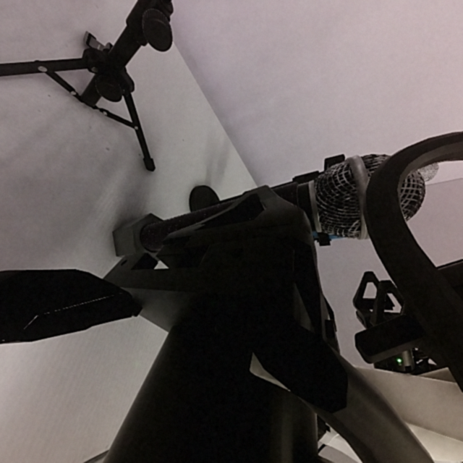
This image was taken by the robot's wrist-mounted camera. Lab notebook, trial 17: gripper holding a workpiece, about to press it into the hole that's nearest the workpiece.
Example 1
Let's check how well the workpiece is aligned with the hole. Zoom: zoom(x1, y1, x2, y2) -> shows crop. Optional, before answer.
zoom(100, 200, 200, 300)
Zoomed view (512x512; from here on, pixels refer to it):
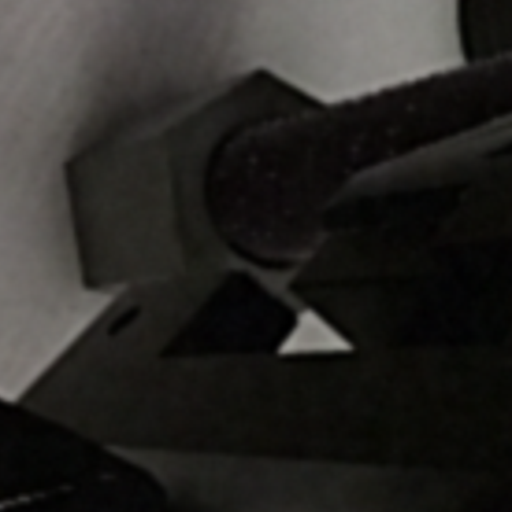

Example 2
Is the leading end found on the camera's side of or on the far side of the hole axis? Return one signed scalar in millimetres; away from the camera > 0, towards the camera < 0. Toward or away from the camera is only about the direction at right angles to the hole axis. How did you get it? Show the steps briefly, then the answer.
Leading end at [278, 191], hole at [284, 190]
Gap along the axis ≈ 2.6 mm
Pushed straight in, it lands at [272, 192]
Its miss has a component of 11.5 px towards the camera
Scale that way ≈ 3.53 px/mm
Offset = 11.5 / 3.53 = 3.3 mm
So: -3.3

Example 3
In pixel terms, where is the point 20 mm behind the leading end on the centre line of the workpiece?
[327, 182]

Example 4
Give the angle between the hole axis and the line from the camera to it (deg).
35 deg

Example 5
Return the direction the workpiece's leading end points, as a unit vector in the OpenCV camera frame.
[-0.85, 0.13, 0.51]

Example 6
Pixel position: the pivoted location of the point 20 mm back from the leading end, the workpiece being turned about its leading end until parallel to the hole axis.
[329, 181]

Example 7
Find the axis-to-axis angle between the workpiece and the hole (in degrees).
1 deg
